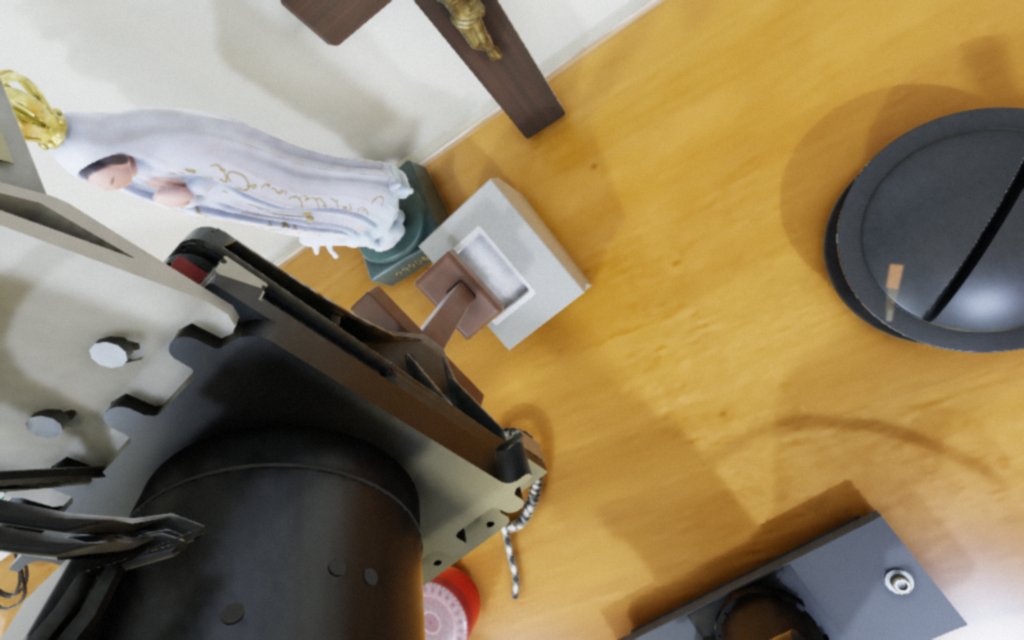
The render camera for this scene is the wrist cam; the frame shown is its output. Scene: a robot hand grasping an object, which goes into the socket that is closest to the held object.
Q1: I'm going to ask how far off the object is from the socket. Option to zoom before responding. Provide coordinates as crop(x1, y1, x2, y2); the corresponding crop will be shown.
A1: crop(360, 140, 590, 370)
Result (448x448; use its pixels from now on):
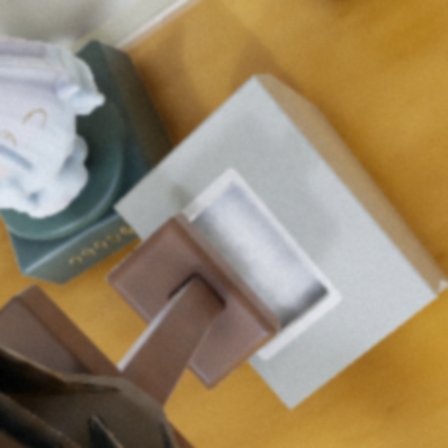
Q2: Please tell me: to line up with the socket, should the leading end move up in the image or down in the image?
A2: Up
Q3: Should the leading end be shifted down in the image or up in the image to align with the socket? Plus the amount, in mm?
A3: Up, 6 mm
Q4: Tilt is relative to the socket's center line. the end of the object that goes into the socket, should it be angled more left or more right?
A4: right
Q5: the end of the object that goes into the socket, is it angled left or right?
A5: left
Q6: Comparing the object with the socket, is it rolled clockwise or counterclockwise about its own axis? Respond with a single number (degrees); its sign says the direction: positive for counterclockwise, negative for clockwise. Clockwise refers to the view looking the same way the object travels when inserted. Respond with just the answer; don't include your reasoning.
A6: 0.6
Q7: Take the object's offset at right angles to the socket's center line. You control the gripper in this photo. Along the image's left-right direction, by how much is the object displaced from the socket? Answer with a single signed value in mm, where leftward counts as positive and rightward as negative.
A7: +12 mm
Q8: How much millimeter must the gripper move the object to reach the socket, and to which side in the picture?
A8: 12 mm to the right
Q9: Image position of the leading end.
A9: (198,296)
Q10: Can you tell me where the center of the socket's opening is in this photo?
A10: (248,266)
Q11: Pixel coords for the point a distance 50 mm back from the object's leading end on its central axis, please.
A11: (167,336)
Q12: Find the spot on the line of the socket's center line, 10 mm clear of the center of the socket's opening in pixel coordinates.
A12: (242,272)
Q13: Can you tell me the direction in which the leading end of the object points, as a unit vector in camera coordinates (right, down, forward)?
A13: [0.09, -0.29, 0.95]
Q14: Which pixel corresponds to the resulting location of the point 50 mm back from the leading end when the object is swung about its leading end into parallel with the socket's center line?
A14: (153,336)
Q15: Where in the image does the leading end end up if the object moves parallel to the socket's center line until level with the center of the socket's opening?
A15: (217,280)
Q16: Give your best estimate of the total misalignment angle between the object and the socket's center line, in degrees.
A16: 4.8°
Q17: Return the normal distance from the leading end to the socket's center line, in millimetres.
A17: 14 mm
